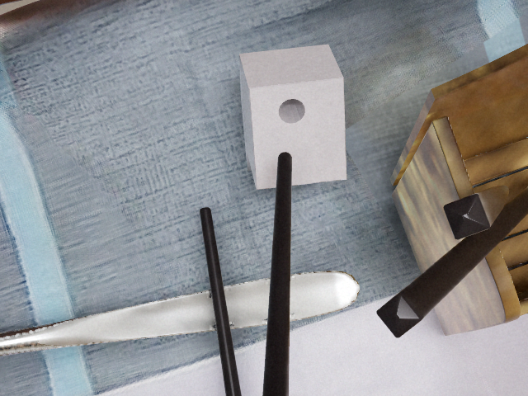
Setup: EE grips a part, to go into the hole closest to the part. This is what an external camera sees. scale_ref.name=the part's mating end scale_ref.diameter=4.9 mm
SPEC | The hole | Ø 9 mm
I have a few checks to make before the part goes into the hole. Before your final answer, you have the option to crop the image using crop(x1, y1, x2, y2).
crop(200, 70, 340, 210)
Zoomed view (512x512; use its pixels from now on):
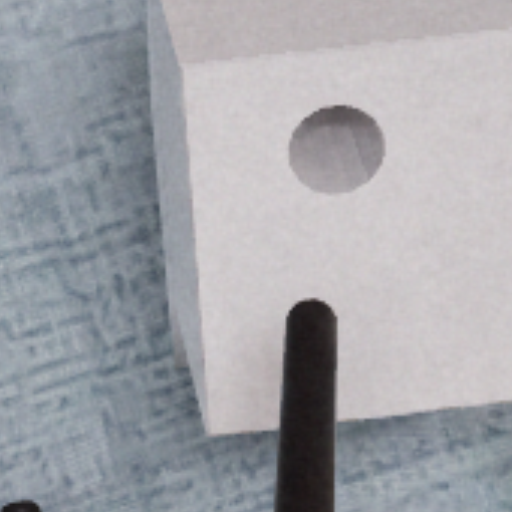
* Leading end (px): (311, 315)
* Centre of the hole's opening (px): (336, 150)
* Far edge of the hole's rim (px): (349, 192)
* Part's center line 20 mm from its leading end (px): (306, 455)
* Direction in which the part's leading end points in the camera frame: [0.04, -0.62, 0.79]
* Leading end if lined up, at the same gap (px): (382, 284)
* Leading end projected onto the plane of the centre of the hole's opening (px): (270, 178)
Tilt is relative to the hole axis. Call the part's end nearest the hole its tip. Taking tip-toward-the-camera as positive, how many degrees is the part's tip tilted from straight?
5.6 degrees
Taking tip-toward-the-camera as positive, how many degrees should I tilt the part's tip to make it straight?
-5.6 degrees
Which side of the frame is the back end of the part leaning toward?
Left
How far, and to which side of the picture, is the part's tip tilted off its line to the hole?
11.2° to the right
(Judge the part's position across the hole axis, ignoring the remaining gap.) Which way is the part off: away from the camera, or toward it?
away
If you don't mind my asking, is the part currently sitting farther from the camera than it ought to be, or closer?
farther
